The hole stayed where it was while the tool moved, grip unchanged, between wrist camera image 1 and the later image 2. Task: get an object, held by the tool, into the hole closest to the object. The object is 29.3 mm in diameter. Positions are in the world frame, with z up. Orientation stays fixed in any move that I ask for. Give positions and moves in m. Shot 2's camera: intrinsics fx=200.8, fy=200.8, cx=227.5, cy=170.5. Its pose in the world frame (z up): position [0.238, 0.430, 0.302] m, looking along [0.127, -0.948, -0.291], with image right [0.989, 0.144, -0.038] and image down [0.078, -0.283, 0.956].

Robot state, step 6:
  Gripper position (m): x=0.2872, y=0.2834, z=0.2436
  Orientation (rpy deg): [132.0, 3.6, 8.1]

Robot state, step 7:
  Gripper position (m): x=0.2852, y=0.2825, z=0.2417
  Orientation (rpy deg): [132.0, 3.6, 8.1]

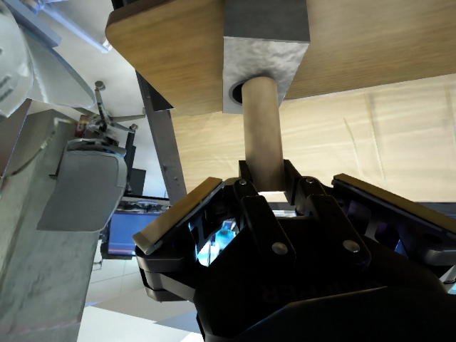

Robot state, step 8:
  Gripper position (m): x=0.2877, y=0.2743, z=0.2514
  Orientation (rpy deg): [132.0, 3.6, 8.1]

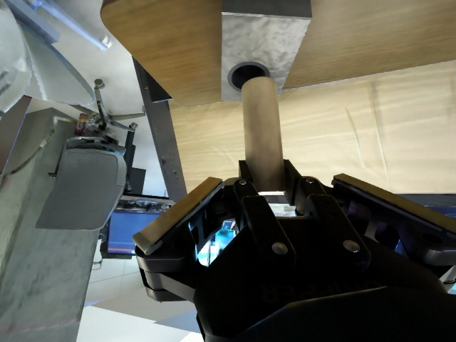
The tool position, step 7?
x=0.2852, y=0.2825, z=0.2417

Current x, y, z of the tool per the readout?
x=0.2877, y=0.2743, z=0.2514

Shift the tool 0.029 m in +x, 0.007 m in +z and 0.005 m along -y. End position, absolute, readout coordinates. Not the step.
x=0.3167, y=0.2693, z=0.2584
